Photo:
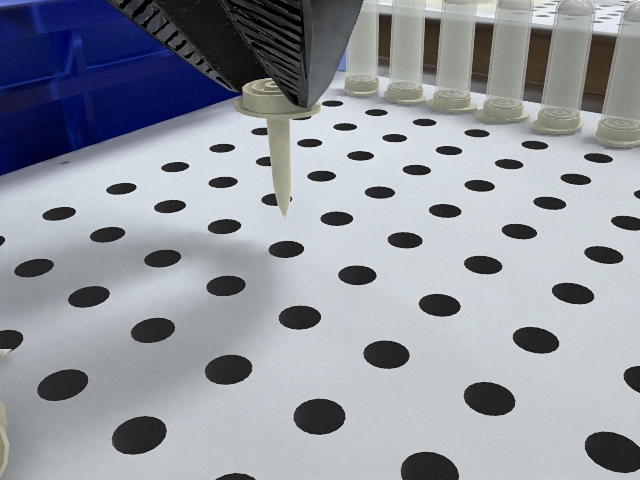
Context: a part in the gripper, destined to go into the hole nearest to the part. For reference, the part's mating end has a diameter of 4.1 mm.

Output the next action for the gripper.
It's lined up and straight, so guide it straight in.
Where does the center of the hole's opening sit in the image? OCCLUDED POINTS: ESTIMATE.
(286, 249)
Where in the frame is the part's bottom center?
(284, 221)
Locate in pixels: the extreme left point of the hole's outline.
(268, 249)
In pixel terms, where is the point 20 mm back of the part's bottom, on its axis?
(280, 153)
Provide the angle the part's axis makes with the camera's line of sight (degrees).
63.3
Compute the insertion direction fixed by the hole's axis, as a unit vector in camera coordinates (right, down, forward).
[0.01, 0.88, 0.47]
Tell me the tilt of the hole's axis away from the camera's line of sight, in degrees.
61.5
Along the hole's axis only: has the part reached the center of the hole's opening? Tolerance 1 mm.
no
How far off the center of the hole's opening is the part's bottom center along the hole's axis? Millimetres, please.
9 mm
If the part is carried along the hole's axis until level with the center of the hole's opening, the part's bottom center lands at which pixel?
(286, 249)
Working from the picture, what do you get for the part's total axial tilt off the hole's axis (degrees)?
1.5
